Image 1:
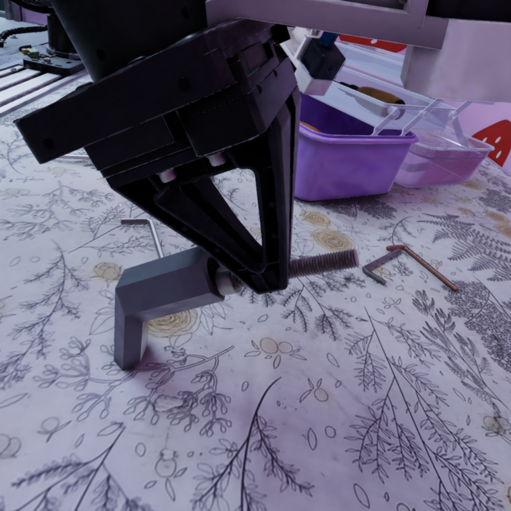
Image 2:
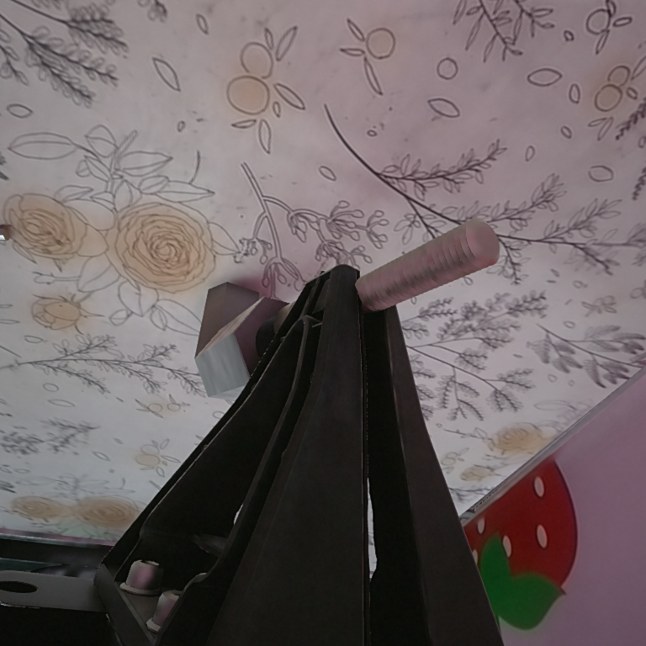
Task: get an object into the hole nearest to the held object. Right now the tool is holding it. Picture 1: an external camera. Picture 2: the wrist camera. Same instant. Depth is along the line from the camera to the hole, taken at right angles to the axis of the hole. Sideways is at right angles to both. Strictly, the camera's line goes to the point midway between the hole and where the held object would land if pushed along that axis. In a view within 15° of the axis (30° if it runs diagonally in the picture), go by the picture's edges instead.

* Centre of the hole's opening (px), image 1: (215, 272)
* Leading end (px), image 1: (220, 281)
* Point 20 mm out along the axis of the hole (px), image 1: (255, 260)
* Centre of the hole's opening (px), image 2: (282, 343)
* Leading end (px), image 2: (294, 329)
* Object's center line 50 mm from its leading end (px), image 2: (428, 266)
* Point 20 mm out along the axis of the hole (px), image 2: (316, 328)
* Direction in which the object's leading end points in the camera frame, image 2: [-0.54, 0.24, 0.81]
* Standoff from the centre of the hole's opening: 0.1 cm
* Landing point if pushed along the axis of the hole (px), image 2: (292, 330)
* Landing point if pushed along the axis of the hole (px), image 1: (218, 282)
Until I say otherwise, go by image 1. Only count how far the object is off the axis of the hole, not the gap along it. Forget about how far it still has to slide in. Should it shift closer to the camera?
Yes
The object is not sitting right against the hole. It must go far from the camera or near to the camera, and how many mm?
Near to the camera, by 1 mm.
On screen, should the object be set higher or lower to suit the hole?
higher
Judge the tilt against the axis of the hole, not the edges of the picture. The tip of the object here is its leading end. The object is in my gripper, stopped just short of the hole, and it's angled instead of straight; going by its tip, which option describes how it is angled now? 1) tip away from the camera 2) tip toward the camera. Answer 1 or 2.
1
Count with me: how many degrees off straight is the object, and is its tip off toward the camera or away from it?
3 degrees, away from the camera.
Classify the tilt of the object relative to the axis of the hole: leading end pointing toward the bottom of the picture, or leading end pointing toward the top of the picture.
Up
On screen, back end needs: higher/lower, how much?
Higher, 5°
